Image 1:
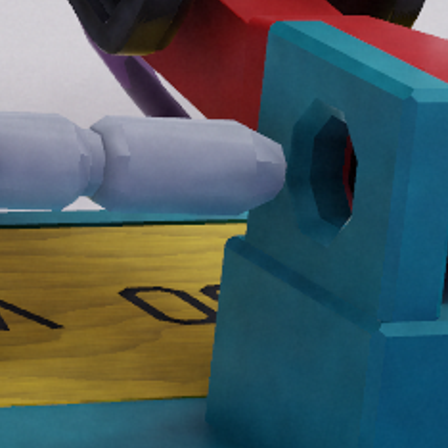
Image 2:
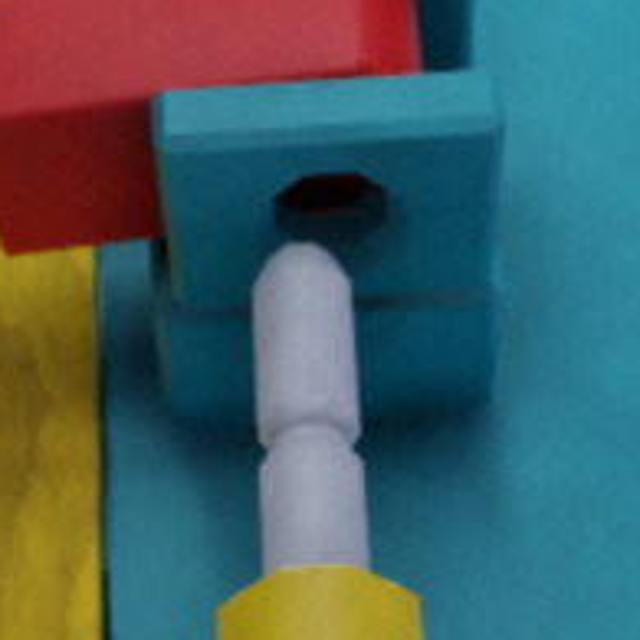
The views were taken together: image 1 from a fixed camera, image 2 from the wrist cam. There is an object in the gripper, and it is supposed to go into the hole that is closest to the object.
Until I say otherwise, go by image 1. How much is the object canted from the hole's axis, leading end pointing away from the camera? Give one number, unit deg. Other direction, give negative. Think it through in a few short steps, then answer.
Leading end at (274, 169)
20 mm back along its center line: (73, 162)
If it were straight, that would be at (72, 172)
The difference has a component of 1.3 px toward the camera
At about 4.75 px/mm, that's 1.3 / 4.75 = 0.3 mm
Its rear end leans asin(0.3 / 20) = 1° that way, so its leading end points away from the camera
Answer: 1
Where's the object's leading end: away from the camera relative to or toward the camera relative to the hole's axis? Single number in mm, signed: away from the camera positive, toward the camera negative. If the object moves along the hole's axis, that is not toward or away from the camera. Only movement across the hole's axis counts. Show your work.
Image 1: leading end at (274, 169), hole at (323, 172)
Image 2: leading end at (300, 260), hole at (332, 222)
Let g be the gap along the axis, d the offset away from image 1's camera, and s the offset downward in image 1
s ≈ -0.4 mm
In image 1 it looks 4.4 mm out along the axis: 0.89 g + 0.46 d = 4.4
In image 2 it looks -2.9 mm across the axis (right is positive): -0.97 d + 0.24 s = -2.9
Solving: g = 3.4 mm, d = 2.9 mm
Answer: 2.9
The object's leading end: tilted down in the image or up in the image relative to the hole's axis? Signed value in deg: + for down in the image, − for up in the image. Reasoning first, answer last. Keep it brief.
Leading end at (274, 169)
20 mm back along its center line: (73, 162)
If it were straight, that would be at (72, 172)
The difference has a component of 10.4 px up in the image
At about 11.38 px/mm, that's 10.4 / 11.38 = 0.9 mm
Its rear end leans asin(0.9 / 20) = 3° that way, so its leading end points down in the image
Answer: 3
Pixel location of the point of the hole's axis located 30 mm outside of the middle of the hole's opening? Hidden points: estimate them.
(17, 177)
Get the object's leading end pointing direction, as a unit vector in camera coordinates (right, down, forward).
[0.84, 0.05, 0.55]
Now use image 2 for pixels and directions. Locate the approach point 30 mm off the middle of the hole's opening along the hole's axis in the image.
(351, 535)
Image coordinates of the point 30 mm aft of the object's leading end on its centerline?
(316, 570)
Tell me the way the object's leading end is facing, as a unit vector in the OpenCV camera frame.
[-0.04, -0.89, 0.45]
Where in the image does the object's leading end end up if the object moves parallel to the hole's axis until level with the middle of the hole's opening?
(298, 227)
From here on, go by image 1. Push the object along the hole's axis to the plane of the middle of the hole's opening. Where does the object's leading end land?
(308, 168)
